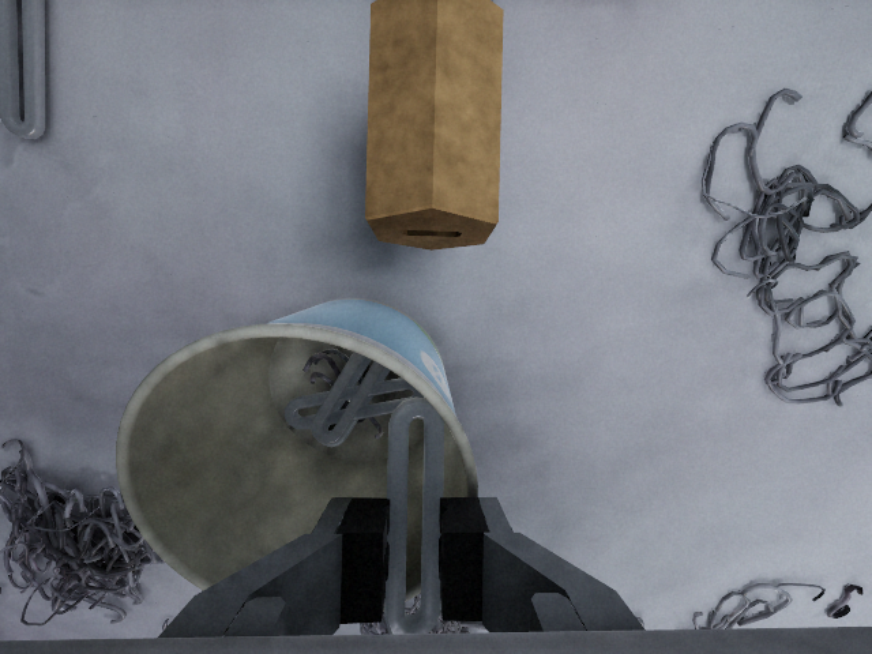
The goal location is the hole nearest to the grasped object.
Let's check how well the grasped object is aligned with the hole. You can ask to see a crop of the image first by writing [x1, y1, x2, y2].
[130, 124, 660, 654]
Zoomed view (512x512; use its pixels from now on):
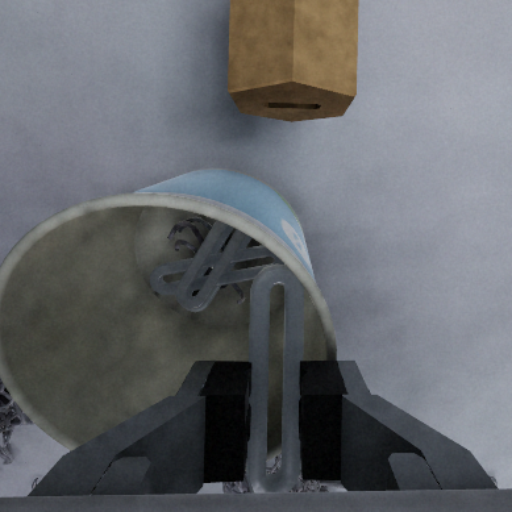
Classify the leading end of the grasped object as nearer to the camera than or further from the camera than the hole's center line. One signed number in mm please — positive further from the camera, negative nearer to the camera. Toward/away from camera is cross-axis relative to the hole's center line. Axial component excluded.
0.7
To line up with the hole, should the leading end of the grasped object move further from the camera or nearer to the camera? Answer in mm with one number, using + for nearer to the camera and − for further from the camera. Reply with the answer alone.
0.7
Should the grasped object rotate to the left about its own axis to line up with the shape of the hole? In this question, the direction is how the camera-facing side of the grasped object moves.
yes
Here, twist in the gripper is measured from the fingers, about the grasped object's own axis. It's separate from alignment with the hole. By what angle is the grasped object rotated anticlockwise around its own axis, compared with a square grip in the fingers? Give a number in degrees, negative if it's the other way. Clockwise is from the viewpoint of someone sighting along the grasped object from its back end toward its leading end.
-11
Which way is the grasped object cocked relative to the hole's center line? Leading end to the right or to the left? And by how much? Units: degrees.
0°
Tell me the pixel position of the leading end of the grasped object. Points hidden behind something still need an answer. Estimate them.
(278, 264)
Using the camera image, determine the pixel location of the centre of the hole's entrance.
(292, 105)
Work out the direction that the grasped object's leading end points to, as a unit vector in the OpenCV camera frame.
[0.02, -1.00, 0.02]
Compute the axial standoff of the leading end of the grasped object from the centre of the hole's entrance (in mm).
41.7 mm
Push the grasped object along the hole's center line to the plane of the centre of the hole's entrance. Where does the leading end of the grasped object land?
(282, 106)
